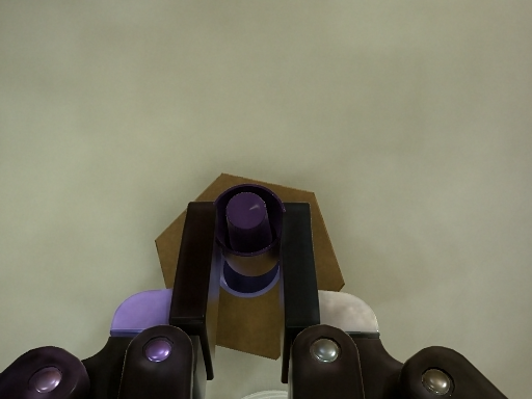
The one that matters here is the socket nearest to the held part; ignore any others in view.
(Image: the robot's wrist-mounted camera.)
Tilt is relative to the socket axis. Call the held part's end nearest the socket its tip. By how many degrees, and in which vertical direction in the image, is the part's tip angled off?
8° down
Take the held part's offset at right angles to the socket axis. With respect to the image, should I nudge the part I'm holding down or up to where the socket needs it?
down
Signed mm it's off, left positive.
-2.6 mm
